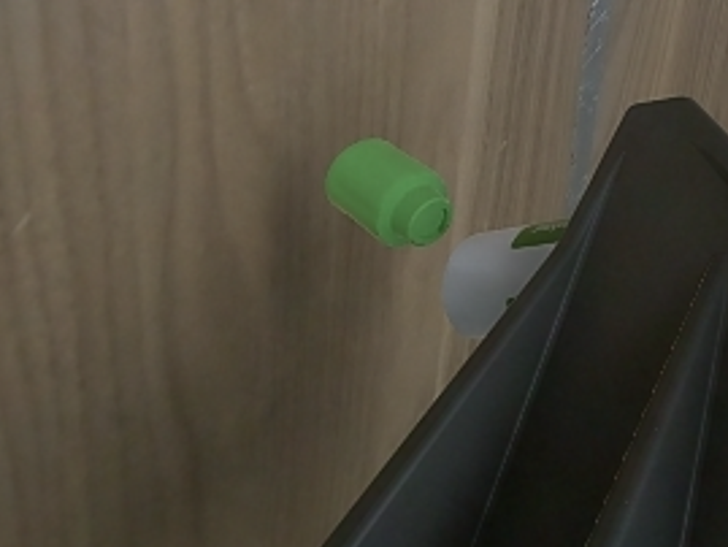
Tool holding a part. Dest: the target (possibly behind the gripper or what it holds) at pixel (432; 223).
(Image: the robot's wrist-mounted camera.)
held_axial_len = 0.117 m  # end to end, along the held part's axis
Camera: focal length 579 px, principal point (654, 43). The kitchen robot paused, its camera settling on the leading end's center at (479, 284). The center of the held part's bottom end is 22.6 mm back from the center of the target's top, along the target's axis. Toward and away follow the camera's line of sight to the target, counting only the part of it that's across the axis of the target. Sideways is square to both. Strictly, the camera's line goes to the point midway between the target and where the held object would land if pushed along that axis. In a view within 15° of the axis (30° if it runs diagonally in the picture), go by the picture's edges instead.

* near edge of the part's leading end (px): (443, 267)
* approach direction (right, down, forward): [-0.80, -0.25, 0.55]
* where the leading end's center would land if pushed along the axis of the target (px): (406, 230)
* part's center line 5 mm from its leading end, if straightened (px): (497, 298)
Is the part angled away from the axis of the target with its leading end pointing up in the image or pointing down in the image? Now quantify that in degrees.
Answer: down, 26.8°
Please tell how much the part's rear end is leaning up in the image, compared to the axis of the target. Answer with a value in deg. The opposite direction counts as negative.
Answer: 26.8
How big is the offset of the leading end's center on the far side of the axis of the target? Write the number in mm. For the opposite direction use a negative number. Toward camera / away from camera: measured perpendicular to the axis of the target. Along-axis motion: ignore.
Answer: -4
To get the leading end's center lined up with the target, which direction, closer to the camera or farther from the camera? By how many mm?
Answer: farther, 4 mm
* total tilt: 30.5°
